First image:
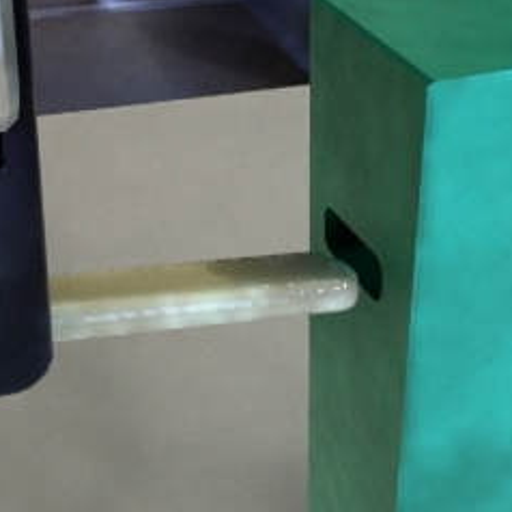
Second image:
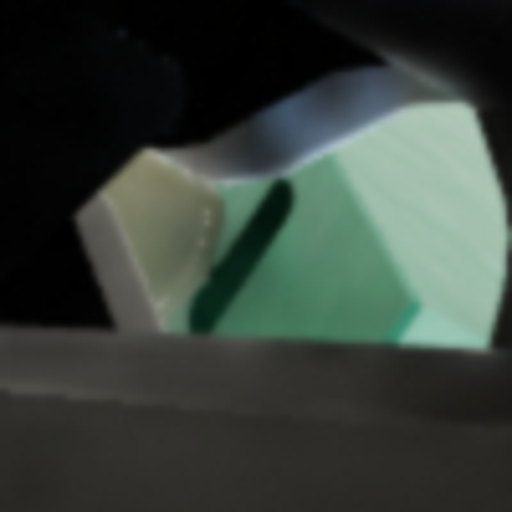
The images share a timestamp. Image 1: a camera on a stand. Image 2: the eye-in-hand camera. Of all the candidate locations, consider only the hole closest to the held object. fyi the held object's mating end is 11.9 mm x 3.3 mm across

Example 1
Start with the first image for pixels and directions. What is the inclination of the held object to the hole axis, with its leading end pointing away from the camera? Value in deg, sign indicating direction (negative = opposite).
2

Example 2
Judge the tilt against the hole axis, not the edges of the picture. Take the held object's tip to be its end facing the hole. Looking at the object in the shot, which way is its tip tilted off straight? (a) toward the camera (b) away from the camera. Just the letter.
b

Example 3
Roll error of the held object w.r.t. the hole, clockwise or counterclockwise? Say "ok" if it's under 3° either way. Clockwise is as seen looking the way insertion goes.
Counterclockwise

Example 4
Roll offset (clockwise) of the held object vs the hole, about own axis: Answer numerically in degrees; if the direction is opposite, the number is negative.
-12

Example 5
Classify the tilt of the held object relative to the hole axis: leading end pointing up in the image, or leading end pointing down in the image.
Down

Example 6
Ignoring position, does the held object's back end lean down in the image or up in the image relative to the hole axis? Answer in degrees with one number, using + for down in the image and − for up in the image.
-6

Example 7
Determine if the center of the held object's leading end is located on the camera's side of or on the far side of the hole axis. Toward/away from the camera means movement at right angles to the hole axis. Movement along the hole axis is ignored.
Camera's side

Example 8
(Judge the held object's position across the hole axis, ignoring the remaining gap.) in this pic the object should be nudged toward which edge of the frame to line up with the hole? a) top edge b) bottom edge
a
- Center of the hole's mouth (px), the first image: [351, 253]
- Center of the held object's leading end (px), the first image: [350, 276]
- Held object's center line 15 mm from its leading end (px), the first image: [212, 290]
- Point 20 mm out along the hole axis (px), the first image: [169, 293]
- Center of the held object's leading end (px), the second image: [204, 270]
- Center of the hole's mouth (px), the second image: [240, 259]
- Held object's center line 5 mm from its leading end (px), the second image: [151, 240]
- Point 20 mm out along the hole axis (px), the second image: [10, 129]
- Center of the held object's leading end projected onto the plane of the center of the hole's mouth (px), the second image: [219, 278]
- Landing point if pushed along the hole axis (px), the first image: [361, 274]
